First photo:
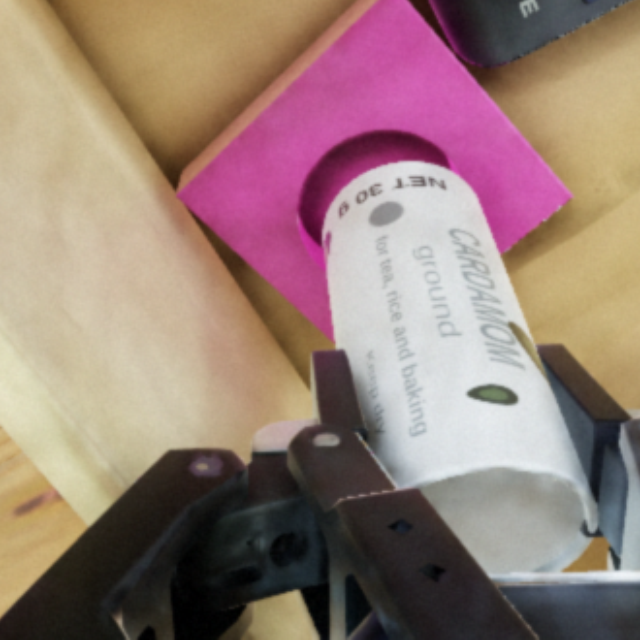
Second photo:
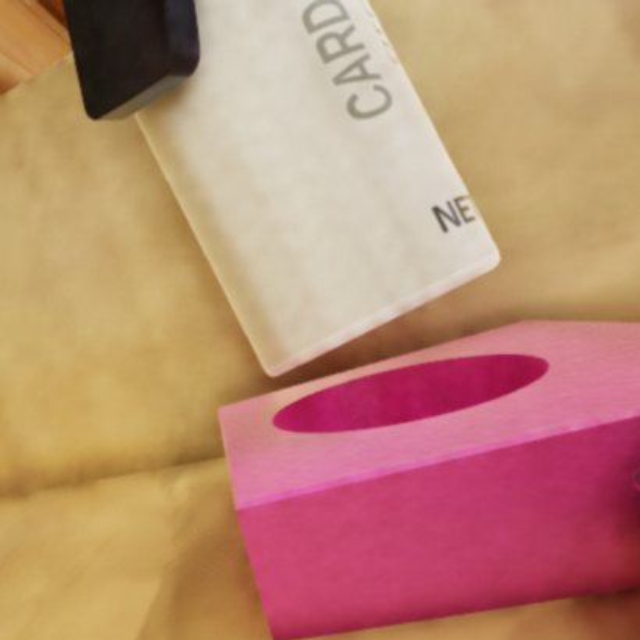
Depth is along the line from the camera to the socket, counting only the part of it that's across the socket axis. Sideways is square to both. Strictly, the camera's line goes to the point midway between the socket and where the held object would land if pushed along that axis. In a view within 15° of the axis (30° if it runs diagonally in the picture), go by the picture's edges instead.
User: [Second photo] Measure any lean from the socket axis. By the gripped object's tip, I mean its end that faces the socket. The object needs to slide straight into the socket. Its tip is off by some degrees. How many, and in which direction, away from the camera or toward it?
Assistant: 6 degrees, toward the camera.
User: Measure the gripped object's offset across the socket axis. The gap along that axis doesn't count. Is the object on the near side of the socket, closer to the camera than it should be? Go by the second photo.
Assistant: Yes
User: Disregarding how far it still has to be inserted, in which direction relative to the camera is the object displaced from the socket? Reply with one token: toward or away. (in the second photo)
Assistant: toward
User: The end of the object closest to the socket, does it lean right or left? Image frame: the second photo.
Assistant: It leans right.
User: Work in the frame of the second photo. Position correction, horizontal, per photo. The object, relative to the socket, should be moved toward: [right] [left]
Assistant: Right
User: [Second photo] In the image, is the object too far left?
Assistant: Yes
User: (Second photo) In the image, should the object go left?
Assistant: No
